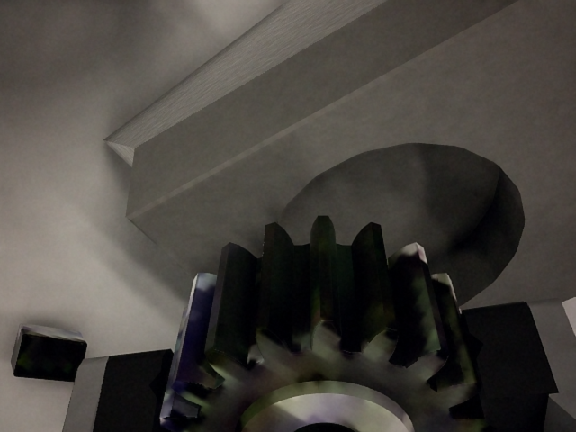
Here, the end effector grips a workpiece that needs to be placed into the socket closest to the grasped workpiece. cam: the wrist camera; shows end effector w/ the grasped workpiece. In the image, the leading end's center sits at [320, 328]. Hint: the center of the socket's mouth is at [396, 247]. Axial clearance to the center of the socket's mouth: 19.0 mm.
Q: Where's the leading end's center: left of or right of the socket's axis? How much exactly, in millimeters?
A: left, 17.8 mm
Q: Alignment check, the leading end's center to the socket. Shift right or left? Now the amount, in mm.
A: right, 17.8 mm
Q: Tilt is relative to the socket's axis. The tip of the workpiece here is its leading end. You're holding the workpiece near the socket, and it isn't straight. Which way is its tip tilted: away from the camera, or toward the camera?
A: away
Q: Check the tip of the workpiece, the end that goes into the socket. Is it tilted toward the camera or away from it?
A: Away from it
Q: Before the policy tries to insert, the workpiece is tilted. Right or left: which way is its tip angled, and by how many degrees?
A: Right, 4.4 degrees
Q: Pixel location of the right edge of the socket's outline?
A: [525, 219]
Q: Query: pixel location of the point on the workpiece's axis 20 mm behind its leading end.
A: [323, 416]
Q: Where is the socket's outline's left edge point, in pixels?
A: [272, 275]
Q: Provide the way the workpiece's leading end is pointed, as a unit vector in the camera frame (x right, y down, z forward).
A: [0.02, -0.56, 0.83]
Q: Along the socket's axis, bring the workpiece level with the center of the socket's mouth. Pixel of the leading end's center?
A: [309, 254]
